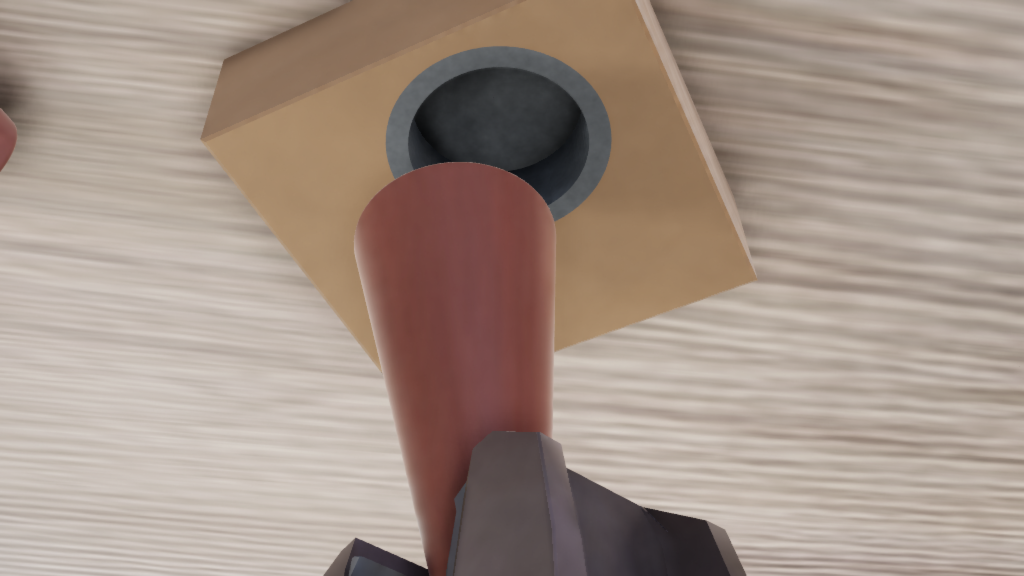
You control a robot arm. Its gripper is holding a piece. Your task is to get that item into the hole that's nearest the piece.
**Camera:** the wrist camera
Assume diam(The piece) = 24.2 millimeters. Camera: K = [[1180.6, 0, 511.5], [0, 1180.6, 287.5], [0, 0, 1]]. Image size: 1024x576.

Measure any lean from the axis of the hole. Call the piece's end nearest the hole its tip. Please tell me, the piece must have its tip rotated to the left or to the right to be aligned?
To the right.
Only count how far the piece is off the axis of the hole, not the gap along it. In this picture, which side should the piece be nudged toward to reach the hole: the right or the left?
It should be nudged toward the right.
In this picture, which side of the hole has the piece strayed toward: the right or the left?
It has strayed toward the left.
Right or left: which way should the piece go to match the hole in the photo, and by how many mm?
Right, 5.8 mm
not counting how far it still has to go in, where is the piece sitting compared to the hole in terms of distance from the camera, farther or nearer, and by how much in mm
nearer, 5.0 mm
